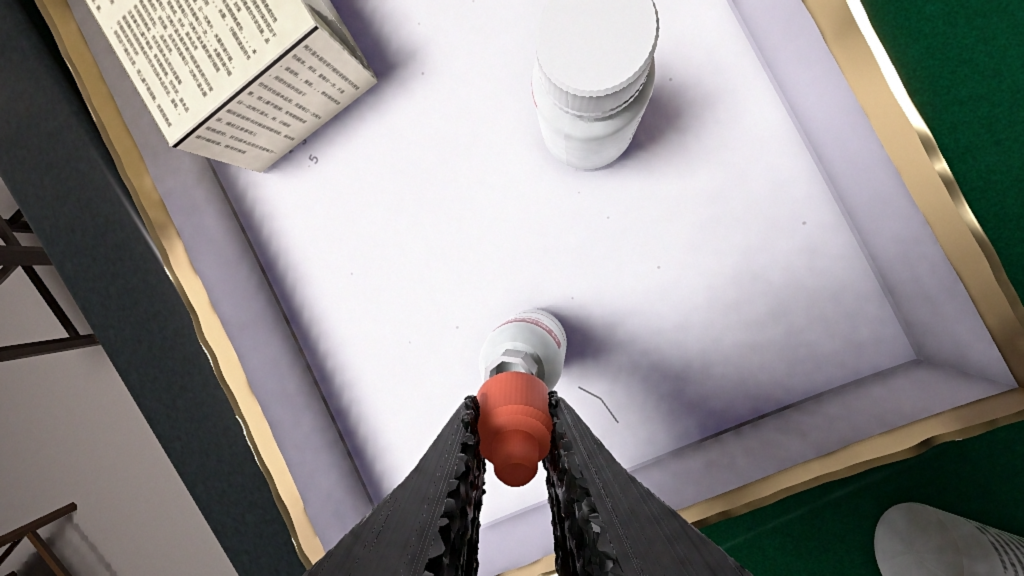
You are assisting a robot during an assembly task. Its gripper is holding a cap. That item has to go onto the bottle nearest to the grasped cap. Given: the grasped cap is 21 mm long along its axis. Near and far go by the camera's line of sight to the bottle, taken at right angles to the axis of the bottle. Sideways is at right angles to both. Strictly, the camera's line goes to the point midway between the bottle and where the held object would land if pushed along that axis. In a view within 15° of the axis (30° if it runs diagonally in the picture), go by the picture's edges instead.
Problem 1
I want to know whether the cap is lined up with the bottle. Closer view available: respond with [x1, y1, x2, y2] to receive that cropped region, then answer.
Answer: [400, 320, 600, 520]
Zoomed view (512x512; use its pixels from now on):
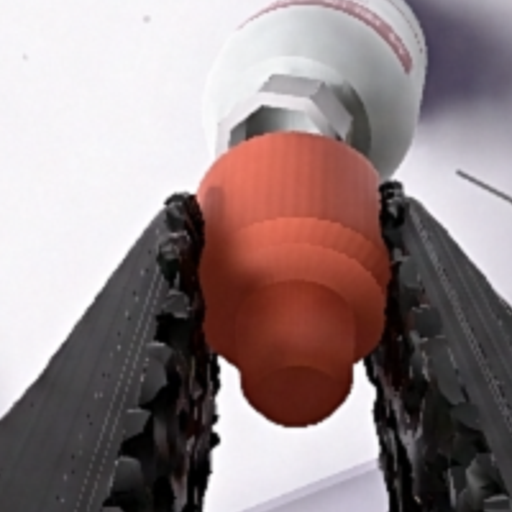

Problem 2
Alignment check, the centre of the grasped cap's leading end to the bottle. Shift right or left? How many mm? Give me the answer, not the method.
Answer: left, 3.6 mm

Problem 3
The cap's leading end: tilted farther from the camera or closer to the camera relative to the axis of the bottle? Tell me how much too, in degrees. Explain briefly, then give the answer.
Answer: Leading end at [291, 212]
20 mm back along its center line: [296, 385]
If it were straight, that would be at [249, 305]
The difference has a component of 56.8 px farther from the camera
At about 12.34 px/mm, that's 56.8 / 12.34 = 4.6 mm
Its back end leans asin(4.6 / 20) = 13° that way, so its leading end points closer to the camera
=> closer, 13 deg

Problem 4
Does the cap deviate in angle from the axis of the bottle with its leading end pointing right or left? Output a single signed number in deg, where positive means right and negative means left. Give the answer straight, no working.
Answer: -17

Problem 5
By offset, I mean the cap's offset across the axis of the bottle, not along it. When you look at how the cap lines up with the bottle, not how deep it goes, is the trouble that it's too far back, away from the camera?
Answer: Yes

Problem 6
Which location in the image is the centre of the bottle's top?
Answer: [277, 158]

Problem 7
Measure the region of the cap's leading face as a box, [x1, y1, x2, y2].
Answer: [191, 129, 390, 288]

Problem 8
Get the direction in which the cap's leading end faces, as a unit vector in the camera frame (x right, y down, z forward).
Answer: [-0.02, -0.40, 0.92]

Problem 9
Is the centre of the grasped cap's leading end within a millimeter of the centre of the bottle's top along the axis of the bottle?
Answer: no

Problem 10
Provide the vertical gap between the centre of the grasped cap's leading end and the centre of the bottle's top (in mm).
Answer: 8.8 mm

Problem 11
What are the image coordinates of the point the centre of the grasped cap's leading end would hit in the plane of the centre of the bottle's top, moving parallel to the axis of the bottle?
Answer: [304, 182]
